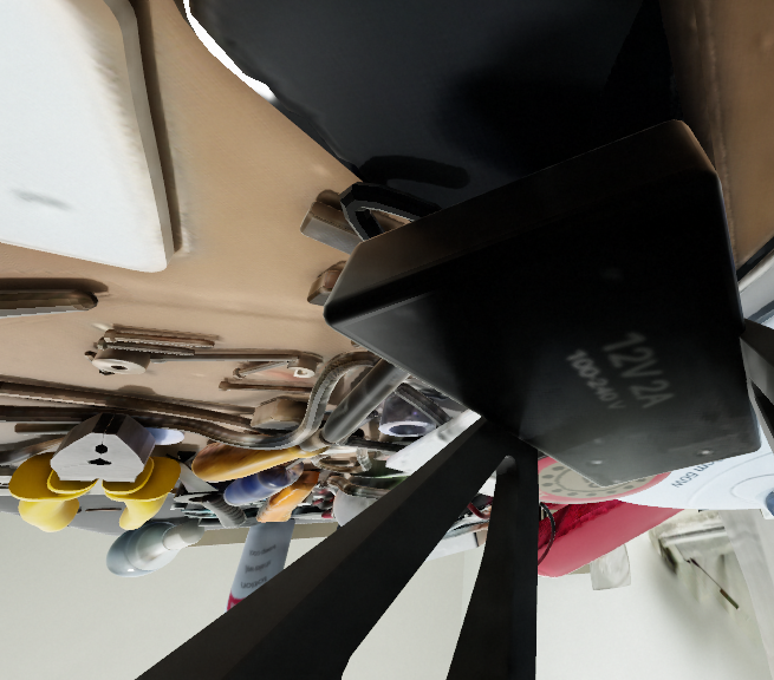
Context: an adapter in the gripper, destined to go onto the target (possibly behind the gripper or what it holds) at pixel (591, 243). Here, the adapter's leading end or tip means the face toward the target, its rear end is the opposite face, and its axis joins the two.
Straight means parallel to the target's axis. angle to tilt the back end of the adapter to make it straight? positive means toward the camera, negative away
-10°
